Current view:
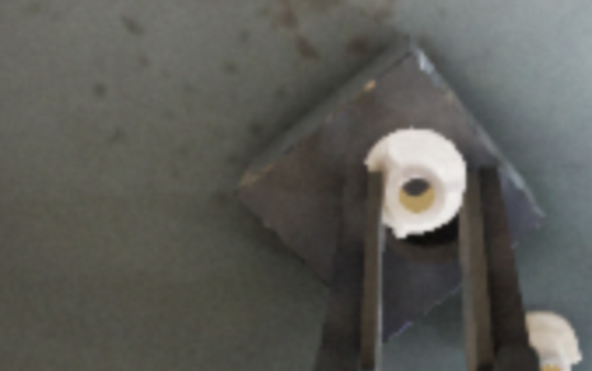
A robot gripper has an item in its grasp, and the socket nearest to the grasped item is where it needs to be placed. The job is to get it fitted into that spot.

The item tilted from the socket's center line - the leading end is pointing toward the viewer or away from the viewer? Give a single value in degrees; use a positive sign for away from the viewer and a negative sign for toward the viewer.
7

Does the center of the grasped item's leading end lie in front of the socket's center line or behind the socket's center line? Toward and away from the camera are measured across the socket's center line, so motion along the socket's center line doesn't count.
in front
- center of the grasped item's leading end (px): (415, 180)
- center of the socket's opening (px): (432, 212)
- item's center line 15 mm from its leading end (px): (416, 193)
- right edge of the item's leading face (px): (465, 173)
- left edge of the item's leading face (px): (363, 187)
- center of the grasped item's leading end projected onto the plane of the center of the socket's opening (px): (414, 173)
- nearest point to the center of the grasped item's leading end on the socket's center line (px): (434, 220)
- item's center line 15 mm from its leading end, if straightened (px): (417, 201)
